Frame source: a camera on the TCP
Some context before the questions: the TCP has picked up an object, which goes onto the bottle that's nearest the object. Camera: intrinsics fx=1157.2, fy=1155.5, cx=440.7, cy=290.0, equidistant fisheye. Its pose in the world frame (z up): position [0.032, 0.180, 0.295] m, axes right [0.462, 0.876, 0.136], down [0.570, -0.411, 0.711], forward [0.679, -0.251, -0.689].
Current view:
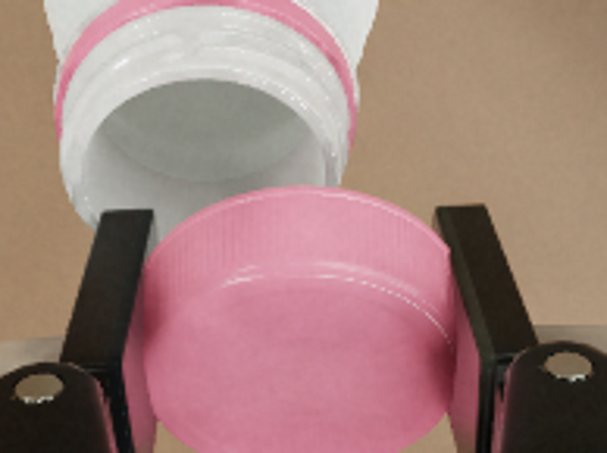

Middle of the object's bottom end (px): (299, 311)
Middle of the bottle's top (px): (203, 179)
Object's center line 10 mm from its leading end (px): (302, 372)
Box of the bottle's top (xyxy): [67, 65, 341, 278]
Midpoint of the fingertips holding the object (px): (298, 266)
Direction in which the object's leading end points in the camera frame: [-0.12, -0.71, 0.69]
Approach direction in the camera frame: [-0.14, -0.71, 0.69]
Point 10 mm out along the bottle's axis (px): (202, 233)
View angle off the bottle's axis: 40°
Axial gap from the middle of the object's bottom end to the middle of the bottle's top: 1.30 cm
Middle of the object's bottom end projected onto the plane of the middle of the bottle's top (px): (294, 239)
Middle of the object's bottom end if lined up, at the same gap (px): (202, 251)

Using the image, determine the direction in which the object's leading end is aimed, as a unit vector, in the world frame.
[0.01, 0.02, -1.00]

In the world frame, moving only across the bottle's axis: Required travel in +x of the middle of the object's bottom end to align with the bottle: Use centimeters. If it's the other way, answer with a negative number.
-1.53

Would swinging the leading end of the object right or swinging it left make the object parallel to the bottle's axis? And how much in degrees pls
Left, 1°

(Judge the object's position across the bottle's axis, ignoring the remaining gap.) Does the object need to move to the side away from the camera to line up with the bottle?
No

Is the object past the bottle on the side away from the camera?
Yes

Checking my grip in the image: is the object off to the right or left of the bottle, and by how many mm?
Right, 11.6 mm

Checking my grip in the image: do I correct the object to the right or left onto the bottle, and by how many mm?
Left, 11.6 mm

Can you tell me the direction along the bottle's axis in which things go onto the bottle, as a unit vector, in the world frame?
[0.00, 0.00, -1.00]
